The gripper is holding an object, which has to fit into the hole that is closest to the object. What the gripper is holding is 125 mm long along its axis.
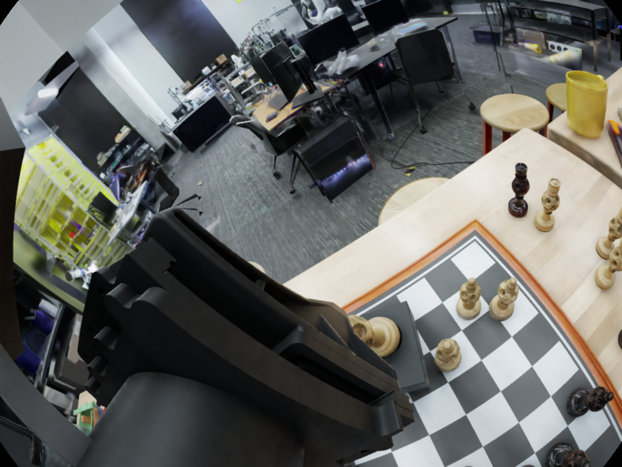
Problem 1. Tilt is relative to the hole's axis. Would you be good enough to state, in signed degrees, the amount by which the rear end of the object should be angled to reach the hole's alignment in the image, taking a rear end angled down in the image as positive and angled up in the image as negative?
-12°
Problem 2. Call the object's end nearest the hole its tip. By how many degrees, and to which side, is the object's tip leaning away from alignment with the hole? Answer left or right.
11 degrees, right
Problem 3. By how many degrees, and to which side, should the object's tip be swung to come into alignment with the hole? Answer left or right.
11 degrees, left
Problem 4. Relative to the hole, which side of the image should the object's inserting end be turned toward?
Left
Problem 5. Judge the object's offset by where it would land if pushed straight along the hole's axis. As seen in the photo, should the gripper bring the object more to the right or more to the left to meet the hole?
It should bring it more to the left.
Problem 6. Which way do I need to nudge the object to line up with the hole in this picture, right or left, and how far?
Left, 3 mm
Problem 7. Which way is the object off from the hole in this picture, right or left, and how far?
Right, 3 mm
